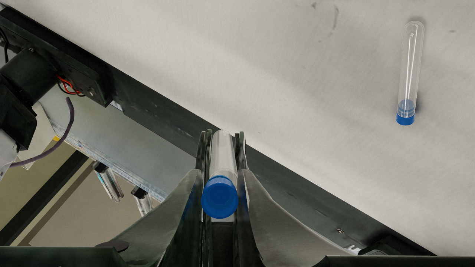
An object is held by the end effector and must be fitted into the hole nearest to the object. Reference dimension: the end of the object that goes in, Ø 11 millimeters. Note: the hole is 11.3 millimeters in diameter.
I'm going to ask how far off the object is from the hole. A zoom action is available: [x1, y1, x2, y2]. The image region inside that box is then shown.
[160, 140, 260, 240]
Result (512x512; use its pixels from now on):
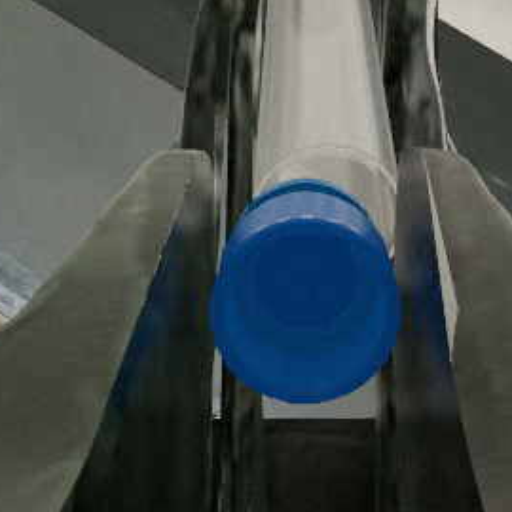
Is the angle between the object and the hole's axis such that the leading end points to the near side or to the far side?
far side
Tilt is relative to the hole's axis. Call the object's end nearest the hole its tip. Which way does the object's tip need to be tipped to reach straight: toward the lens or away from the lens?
Toward the lens, by 6°.
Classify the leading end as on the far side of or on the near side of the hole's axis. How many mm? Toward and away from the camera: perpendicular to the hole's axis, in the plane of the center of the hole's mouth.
far side, 0.3 mm
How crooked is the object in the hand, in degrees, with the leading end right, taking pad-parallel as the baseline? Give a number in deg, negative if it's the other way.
-1
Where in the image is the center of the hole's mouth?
[328, 218]
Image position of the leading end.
[305, 243]
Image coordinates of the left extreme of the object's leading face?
[232, 246]
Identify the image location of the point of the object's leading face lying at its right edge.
[377, 241]
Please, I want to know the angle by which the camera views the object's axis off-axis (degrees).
16°
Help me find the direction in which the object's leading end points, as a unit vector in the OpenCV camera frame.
[-0.05, -0.13, 0.99]
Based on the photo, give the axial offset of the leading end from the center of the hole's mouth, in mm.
4.6 mm
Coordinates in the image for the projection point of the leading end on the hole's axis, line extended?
[329, 239]
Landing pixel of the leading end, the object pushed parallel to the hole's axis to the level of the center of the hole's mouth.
[305, 222]
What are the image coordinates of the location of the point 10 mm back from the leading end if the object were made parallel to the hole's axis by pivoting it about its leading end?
[305, 296]
